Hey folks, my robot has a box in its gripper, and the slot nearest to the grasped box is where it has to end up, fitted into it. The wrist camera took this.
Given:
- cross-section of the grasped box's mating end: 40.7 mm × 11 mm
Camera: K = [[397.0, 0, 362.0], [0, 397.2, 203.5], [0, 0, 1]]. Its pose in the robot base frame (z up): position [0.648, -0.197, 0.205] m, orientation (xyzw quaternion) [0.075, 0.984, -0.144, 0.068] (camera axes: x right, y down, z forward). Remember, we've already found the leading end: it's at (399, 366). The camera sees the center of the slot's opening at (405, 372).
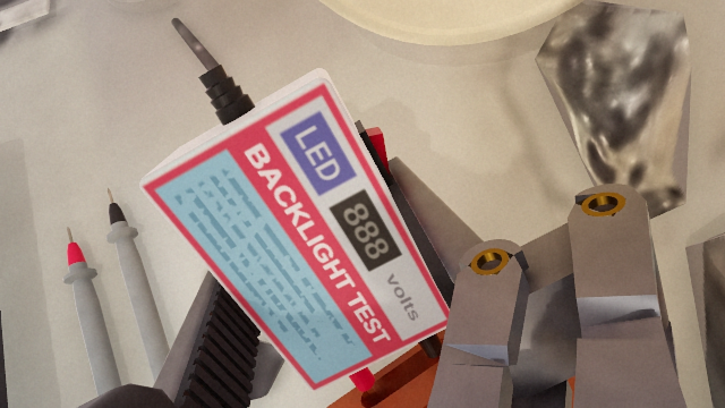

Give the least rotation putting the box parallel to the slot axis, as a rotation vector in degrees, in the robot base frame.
[7, 5, 2]
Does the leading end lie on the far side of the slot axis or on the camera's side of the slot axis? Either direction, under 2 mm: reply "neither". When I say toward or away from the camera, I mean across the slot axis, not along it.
neither
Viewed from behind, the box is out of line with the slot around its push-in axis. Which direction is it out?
Clockwise
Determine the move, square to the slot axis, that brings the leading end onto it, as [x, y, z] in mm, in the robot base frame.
[-0.4, 0.0, 0.3]
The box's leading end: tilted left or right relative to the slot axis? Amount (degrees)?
1.6 deg left
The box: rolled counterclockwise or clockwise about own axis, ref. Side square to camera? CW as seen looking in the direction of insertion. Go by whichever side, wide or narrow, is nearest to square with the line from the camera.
Clockwise
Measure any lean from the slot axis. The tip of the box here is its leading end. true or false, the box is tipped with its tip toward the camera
false
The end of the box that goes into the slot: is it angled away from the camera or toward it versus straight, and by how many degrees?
Away from the camera, 8.8°
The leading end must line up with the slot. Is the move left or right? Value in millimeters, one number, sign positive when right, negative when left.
0
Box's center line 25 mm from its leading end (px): (370, 322)
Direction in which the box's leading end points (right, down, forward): [0.46, 0.79, 0.39]
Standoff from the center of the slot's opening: 3 mm
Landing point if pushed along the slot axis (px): (404, 372)
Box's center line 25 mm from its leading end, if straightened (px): (365, 319)
